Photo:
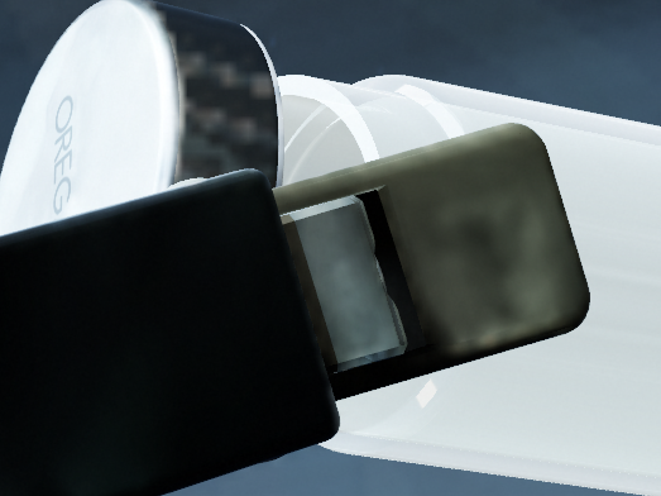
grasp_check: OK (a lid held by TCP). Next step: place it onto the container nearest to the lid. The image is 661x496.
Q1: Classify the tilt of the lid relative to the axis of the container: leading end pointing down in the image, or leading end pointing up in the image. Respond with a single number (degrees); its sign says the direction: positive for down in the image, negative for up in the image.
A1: +3
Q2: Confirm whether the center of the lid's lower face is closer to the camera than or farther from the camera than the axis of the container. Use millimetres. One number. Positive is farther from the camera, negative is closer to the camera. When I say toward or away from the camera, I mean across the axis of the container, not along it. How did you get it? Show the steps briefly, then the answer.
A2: Leading end at [188, 226], container at [272, 247]
Gap along the axis ≈ 25.7 mm
Pushed straight on, it lands at [373, 256]
Its miss has a component of 101.3 px closer to the camera
Scale that way ≈ 5.86 px/mm
Offset = 101.3 / 5.86 = 17.3 mm
Final answer: -17.3
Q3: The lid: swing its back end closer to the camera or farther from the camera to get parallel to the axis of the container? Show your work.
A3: Leading end at [188, 226]
10 mm back along its center line: [102, 206]
If it were straight, that would be at [113, 214]
The difference has a component of 14.7 px farther from the camera
At about 5.87 px/mm, that's 14.7 / 5.87 = 2.5 mm
Its back end leans asin(2.5 / 10) = 14° that way, so its leading end points closer to the camera
Final answer: Closer
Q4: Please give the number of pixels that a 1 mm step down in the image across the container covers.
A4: 9.1
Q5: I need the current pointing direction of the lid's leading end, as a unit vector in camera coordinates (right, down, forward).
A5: [0.87, 0.21, 0.45]
